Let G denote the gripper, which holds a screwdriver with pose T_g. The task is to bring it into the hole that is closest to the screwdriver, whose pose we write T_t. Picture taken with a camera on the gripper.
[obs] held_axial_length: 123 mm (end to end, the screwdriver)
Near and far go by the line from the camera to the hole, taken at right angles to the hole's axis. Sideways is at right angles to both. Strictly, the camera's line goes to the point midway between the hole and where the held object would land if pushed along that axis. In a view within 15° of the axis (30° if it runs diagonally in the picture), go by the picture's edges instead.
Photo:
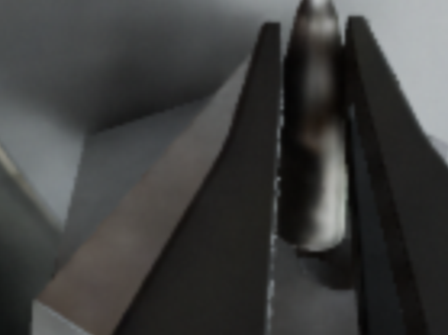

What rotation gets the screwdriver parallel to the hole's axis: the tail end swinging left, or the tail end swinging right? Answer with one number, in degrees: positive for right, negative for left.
17
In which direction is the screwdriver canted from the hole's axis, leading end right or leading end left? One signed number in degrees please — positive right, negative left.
17
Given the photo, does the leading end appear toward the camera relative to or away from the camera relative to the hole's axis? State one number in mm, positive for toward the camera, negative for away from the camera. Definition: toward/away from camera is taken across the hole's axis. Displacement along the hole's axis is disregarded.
-0.7
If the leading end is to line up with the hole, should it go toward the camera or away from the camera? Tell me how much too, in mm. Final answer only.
Toward, 0.7 mm
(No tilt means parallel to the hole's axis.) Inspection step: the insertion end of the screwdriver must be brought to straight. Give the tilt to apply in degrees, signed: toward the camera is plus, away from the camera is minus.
-17°
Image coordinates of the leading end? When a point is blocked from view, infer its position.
[307, 231]
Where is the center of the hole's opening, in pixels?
[331, 258]
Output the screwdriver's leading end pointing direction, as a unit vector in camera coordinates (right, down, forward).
[-0.05, 0.96, 0.29]
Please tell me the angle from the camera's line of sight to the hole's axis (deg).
36°
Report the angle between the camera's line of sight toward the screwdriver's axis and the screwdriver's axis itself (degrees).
55°
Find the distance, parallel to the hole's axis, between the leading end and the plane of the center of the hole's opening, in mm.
3.6 mm
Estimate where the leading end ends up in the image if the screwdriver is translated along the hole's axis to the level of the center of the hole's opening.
[302, 242]
